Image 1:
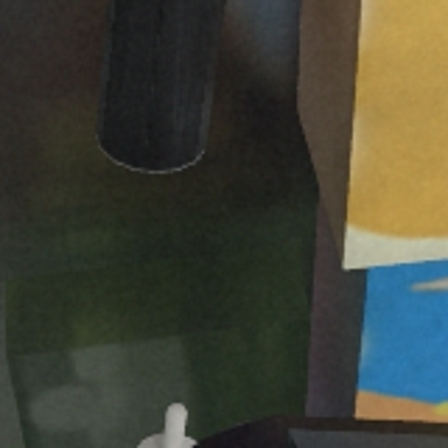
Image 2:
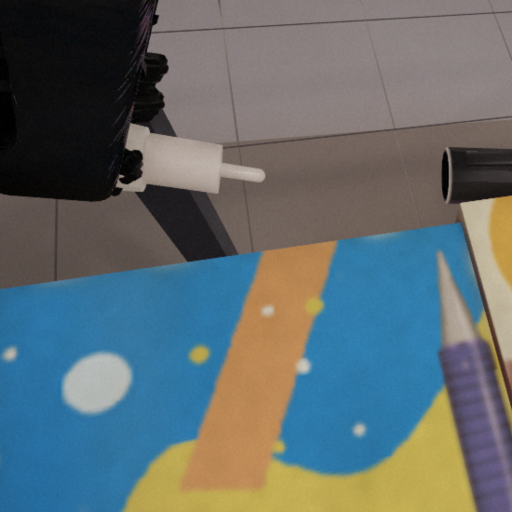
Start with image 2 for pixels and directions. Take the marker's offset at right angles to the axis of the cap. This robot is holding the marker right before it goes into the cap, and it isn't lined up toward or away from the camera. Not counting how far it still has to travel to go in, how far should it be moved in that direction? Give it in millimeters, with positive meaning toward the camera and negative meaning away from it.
-9 mm
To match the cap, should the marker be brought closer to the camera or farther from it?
Farther
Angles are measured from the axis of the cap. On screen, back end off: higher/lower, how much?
Higher, 9°
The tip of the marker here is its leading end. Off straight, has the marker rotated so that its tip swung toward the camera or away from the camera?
Away from the camera
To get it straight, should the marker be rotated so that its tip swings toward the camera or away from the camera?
Toward the camera
